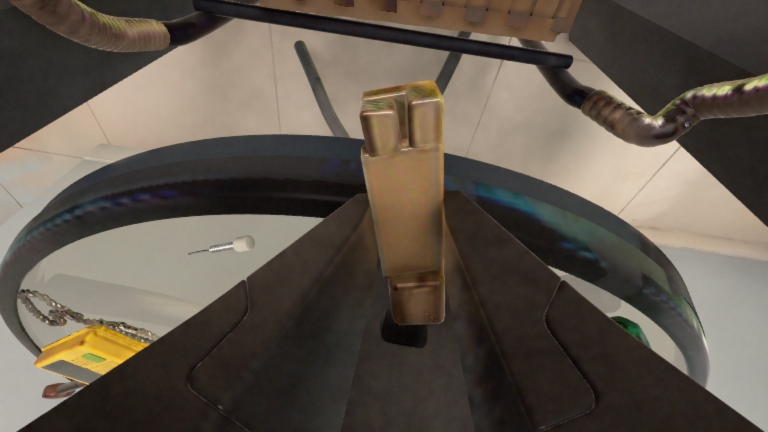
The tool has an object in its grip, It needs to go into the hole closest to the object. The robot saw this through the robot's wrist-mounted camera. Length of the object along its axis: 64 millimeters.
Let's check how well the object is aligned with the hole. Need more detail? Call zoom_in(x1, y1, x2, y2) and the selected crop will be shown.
zoom_in(270, 42, 660, 432)
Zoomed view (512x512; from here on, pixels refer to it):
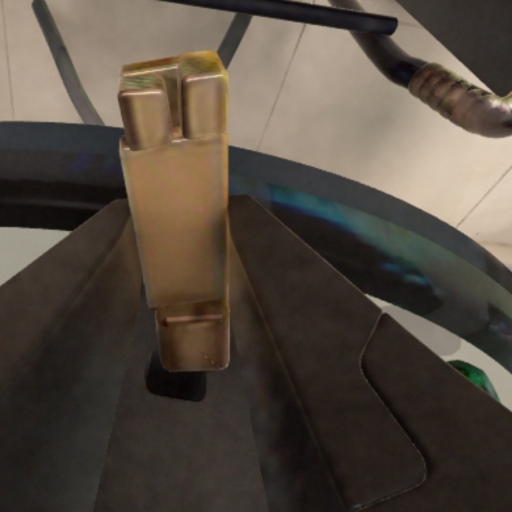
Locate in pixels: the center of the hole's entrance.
(175, 374)
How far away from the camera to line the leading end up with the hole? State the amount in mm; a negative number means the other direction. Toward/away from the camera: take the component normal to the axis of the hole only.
10
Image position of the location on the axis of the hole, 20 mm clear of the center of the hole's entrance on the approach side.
(185, 337)
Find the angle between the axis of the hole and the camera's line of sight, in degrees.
28°
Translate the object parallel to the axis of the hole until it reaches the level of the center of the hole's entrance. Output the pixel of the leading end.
(176, 409)
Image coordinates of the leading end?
(194, 352)
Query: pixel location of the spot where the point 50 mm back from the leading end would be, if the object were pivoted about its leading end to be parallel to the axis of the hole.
(250, 175)
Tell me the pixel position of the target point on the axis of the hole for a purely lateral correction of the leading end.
(192, 314)
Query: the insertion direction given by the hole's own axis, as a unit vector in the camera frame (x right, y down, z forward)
[-0.09, 0.71, 0.70]
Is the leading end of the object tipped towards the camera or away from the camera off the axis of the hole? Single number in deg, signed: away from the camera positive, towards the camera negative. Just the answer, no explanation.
-1
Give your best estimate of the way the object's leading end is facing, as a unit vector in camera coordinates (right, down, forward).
[0.12, 0.76, 0.63]
